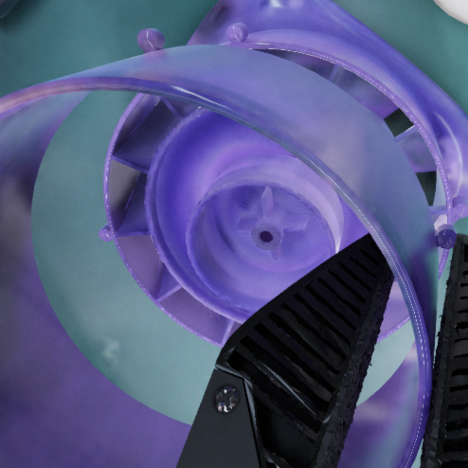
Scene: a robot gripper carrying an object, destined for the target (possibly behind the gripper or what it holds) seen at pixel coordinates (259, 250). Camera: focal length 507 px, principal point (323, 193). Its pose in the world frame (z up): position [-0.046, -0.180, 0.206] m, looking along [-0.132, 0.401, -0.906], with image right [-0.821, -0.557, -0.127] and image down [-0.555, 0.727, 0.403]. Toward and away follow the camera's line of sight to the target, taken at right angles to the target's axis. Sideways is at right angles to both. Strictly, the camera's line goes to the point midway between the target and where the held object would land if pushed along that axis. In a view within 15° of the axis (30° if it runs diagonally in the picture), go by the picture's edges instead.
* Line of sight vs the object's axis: 31.8°
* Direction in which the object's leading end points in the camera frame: [0.14, -0.29, 0.95]
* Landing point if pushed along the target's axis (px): (235, 241)
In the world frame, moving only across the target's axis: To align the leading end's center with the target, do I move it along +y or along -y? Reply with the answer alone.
-y
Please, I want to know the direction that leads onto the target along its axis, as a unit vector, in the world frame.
[0.00, 0.00, -1.00]
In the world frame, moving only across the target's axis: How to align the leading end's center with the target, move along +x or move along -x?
-x
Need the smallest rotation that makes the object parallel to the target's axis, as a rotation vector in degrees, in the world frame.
[-5, -5, 0]
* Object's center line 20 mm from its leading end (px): (196, 298)
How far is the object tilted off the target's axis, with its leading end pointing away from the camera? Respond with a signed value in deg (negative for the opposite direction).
5.6
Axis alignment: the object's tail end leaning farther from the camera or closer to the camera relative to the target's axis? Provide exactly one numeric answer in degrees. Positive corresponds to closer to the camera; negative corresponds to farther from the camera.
5.6
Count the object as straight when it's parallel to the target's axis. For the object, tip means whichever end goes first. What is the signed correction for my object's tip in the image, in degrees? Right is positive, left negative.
-3.9°
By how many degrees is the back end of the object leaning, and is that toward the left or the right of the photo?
3.9°, toward the left.
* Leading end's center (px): (221, 265)
